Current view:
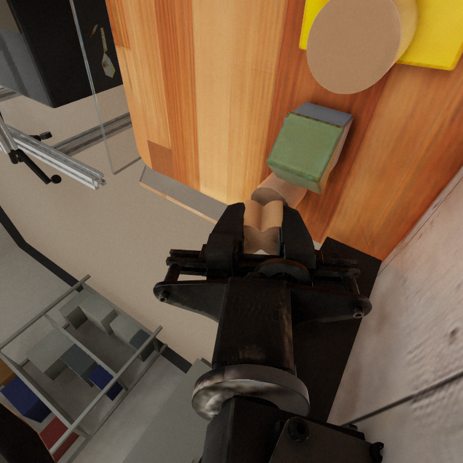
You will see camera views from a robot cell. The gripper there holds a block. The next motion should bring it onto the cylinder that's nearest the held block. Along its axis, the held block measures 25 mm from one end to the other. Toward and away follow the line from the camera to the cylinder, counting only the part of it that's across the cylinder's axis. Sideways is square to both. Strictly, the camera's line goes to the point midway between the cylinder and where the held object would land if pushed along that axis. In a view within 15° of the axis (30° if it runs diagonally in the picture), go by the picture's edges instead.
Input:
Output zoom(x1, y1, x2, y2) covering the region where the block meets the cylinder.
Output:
zoom(200, 160, 300, 260)
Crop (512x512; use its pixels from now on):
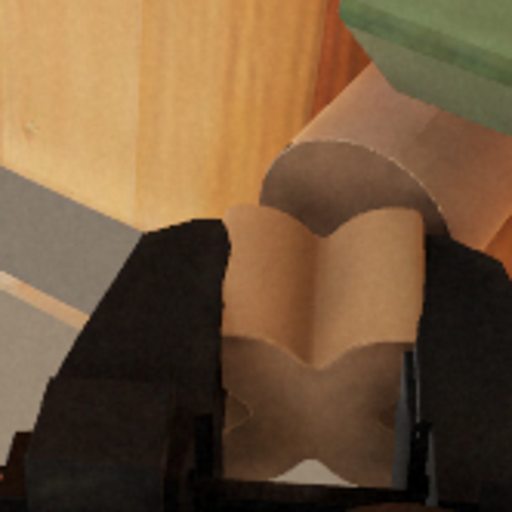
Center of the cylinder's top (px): [353, 236]
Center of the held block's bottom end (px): [321, 282]
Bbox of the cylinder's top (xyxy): [257, 139, 455, 326]
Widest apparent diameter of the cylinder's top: 222 px
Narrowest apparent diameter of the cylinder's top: 160 px
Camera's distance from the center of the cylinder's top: 19.1 cm
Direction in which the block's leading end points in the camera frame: [0.12, -0.66, 0.74]
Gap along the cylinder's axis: 7.7 mm
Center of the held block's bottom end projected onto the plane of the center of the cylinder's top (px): [348, 250]
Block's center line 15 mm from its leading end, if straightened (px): [262, 350]
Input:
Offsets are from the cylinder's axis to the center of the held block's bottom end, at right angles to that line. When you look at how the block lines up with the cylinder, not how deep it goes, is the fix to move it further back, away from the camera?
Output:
No
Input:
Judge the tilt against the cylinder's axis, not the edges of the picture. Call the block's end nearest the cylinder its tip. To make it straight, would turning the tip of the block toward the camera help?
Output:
Yes
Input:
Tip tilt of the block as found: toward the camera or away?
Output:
As found, the tip is tilted 14° away from the camera.
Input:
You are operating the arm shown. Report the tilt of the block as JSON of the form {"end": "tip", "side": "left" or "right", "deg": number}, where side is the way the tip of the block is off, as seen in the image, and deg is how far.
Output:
{"end": "tip", "side": "left", "deg": 22}
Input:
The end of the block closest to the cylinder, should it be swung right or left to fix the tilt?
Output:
It should be swung right.
